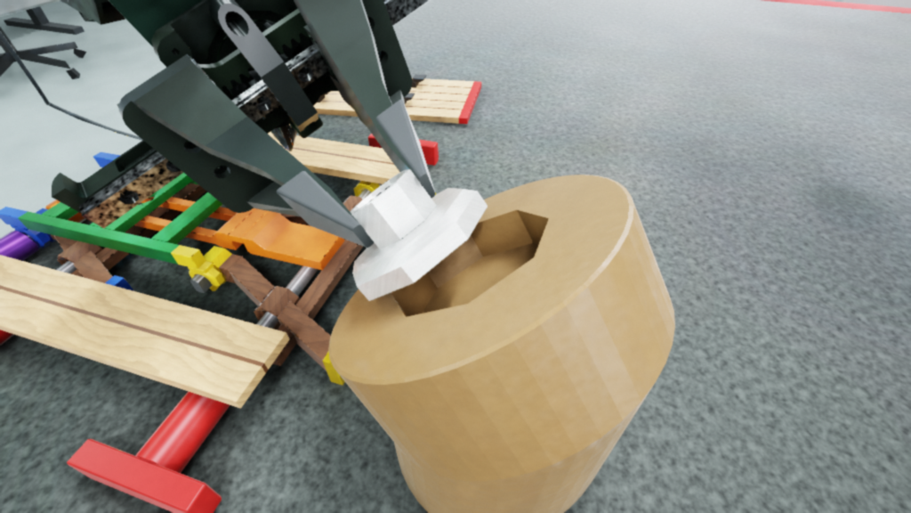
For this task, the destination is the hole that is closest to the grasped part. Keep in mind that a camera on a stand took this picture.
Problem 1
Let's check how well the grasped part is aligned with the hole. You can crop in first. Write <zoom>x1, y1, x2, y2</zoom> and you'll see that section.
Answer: <zoom>240, 60, 650, 470</zoom>
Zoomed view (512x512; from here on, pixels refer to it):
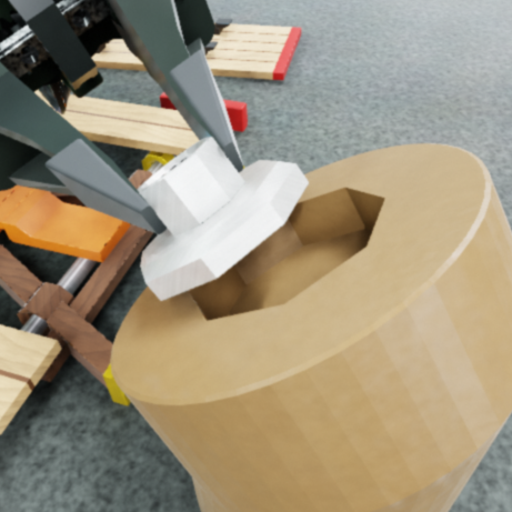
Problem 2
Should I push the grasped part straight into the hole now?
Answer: No. Tilt the grasped part's rear end 6 deg right and 3 deg toward the camera, pivoting on its leading end. Shift the grasped part 10.2 mm right and 9.5 mm toward the camera. Then push it straight in.
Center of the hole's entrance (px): [282, 247]
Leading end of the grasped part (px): [228, 235]
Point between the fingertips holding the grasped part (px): [194, 190]
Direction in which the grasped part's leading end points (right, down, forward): [0.57, 0.76, 0.31]
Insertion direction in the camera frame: [0.48, 0.80, 0.36]
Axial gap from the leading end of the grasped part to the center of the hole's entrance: 6.8 mm
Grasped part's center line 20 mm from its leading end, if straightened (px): [187, 169]
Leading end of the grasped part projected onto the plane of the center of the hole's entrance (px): [241, 256]
